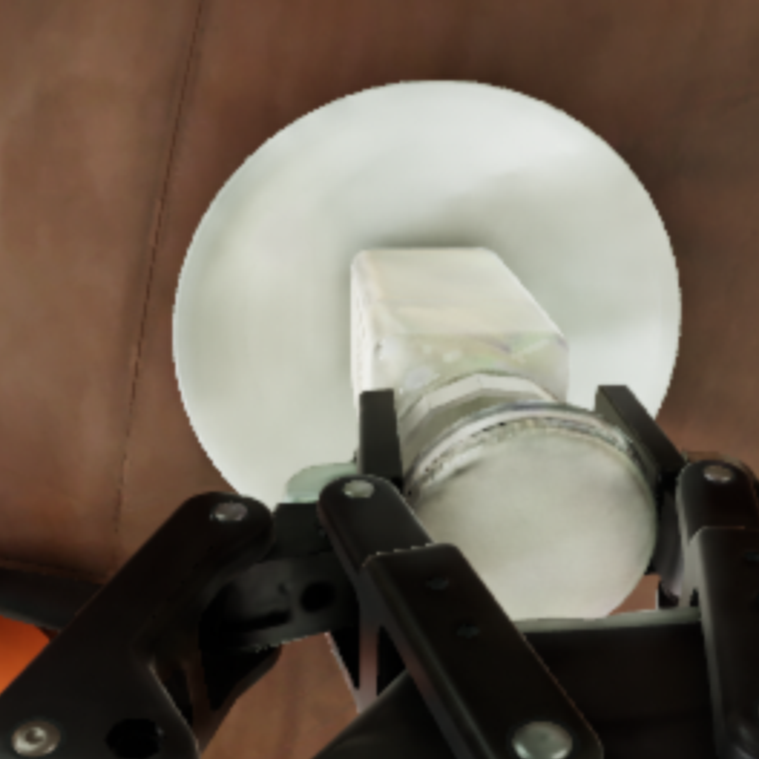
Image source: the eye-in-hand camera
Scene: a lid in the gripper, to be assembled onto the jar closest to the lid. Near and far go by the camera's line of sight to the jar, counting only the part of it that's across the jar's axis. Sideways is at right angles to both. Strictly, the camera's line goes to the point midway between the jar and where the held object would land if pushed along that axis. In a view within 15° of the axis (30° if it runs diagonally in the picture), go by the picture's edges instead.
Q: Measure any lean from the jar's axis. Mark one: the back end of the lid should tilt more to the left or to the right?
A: right
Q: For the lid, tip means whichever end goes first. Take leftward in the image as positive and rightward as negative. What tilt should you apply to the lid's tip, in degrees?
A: 3°
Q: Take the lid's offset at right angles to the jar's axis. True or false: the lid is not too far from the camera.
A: True
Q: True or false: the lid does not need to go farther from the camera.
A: False
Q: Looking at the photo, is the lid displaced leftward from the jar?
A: No
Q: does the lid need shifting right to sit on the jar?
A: no
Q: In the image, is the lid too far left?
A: No
